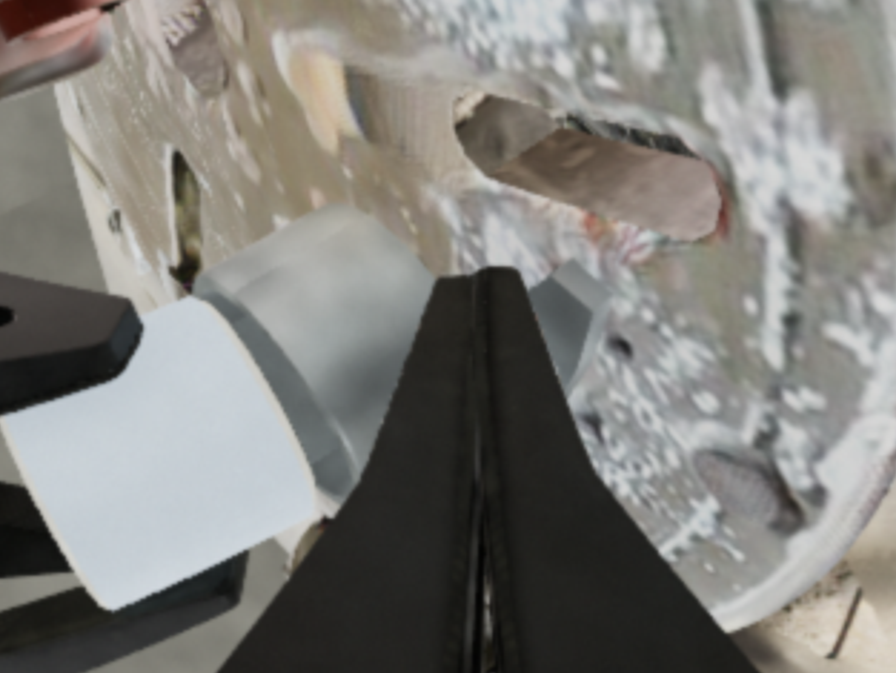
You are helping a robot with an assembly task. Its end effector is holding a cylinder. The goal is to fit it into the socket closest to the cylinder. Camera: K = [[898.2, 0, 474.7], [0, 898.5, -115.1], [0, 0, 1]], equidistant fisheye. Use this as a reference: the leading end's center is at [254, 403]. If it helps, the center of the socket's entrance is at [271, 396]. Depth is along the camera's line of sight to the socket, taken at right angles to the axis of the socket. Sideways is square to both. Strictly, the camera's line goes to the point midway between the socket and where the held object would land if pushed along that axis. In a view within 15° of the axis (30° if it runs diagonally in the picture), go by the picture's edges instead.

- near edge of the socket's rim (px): [299, 379]
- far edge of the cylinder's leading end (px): [238, 414]
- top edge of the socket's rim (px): [202, 292]
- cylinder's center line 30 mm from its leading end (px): [56, 490]
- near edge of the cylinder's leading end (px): [275, 390]
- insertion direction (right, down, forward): [0.71, -0.28, 0.65]
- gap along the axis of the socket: 2.7 mm
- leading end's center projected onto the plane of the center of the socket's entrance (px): [270, 393]
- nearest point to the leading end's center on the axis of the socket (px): [255, 406]
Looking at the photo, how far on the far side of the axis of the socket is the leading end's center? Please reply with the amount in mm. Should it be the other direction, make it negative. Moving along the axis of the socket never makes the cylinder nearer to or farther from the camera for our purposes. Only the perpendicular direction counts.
-0.5
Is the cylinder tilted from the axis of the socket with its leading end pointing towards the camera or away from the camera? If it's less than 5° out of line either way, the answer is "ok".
ok
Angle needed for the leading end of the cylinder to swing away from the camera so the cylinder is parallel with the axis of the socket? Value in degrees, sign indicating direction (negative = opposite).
2
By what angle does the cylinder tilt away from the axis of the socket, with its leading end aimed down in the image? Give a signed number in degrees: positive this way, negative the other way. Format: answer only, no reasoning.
6
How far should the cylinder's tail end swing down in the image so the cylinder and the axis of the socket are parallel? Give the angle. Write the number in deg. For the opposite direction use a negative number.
6
